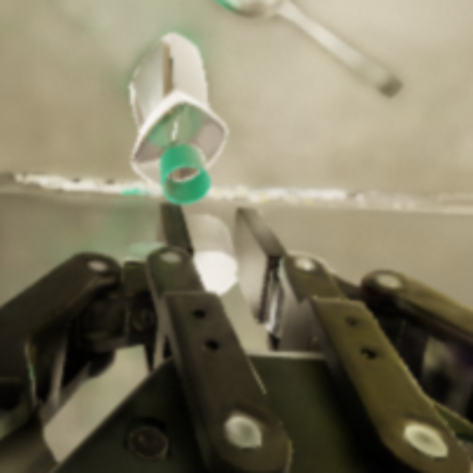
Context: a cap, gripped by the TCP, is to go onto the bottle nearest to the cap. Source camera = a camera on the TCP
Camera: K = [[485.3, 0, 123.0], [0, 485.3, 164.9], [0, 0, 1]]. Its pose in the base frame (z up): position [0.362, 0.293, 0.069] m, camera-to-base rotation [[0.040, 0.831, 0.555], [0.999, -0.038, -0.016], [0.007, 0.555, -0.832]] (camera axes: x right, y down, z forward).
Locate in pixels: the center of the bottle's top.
[185, 184]
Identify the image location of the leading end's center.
[197, 238]
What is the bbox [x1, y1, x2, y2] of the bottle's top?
[161, 164, 210, 203]
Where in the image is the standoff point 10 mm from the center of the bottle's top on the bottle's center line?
[188, 199]
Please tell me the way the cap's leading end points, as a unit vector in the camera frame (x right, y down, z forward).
[-0.03, -0.56, 0.83]
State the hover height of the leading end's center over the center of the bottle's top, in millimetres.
29.5
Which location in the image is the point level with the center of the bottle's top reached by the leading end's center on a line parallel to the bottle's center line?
[187, 190]
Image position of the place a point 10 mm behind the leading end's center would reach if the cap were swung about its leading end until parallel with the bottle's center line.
[200, 258]
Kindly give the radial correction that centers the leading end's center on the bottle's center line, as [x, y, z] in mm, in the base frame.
[-3.1, -0.9, 0.0]
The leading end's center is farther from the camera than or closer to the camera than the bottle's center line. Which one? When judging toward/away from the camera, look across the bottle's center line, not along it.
Farther
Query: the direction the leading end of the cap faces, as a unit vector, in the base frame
[-0.01, -0.03, -1.00]
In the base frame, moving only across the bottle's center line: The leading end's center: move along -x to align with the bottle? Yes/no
Yes
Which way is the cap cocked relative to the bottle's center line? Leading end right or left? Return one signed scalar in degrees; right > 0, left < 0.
-1
